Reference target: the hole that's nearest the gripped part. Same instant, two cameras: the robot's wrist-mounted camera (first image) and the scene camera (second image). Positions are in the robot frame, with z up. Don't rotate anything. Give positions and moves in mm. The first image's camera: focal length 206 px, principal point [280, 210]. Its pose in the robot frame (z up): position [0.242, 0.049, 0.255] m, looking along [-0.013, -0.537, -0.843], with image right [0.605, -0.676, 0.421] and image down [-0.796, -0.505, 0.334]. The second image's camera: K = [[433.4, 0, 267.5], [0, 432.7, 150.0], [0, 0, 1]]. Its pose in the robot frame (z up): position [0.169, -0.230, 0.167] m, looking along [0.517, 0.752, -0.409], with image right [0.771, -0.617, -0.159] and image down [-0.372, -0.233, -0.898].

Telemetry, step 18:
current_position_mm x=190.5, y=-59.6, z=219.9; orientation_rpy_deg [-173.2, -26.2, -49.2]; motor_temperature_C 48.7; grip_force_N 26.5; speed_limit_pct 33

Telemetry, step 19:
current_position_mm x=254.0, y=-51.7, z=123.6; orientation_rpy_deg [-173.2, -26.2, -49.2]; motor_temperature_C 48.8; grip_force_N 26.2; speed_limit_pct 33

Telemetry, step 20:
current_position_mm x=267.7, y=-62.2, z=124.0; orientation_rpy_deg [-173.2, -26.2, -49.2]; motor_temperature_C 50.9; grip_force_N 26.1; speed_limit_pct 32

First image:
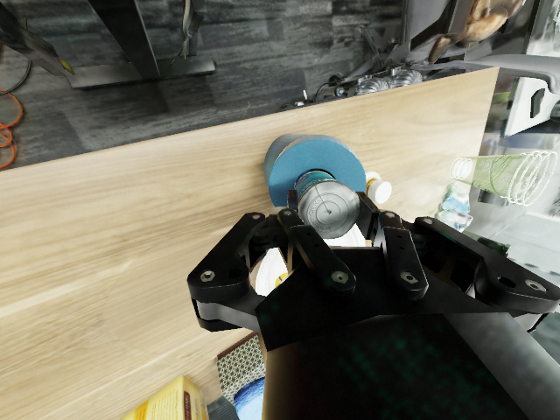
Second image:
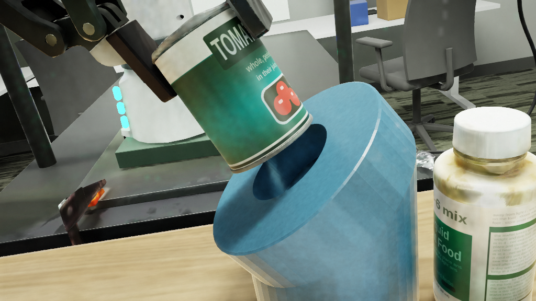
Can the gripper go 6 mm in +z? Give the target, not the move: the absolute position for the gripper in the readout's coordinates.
x=267.7, y=-62.2, z=130.0
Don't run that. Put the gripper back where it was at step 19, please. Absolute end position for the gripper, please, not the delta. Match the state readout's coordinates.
x=254.0, y=-51.7, z=123.6
